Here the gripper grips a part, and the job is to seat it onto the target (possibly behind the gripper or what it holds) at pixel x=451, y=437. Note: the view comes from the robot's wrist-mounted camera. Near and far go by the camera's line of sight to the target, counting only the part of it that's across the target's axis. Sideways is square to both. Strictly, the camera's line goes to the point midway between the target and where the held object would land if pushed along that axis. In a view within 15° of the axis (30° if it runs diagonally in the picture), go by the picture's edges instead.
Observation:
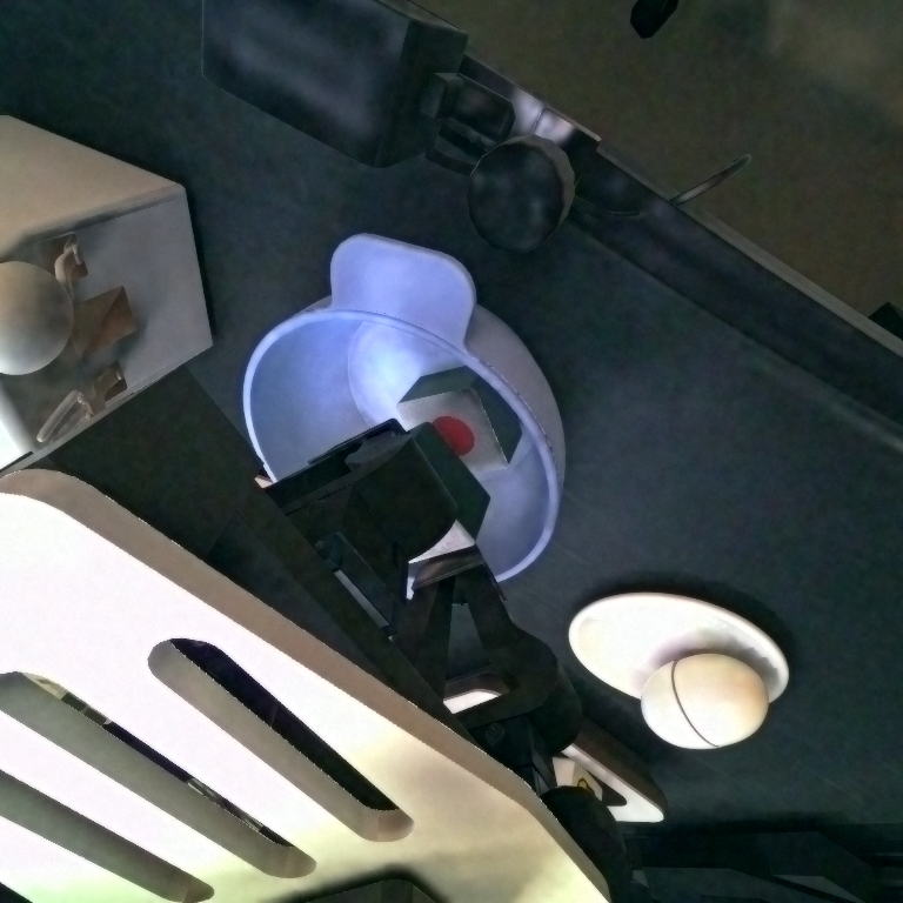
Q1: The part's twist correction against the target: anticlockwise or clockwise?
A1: The twist correction is clockwise.
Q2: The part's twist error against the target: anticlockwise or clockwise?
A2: The twist error is anticlockwise.
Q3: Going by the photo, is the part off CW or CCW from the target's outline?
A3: It's off 13.0° CCW.
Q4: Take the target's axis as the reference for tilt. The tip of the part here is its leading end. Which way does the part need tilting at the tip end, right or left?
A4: Right
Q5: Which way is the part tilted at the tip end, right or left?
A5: Left
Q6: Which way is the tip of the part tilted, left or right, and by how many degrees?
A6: Left, 3.0 degrees
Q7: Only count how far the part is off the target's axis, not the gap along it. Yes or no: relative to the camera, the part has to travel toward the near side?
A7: Yes
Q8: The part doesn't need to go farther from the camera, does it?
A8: No, it doesn't.
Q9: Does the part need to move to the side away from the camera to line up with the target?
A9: No
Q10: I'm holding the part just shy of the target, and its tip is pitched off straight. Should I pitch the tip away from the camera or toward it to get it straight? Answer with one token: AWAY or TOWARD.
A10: TOWARD
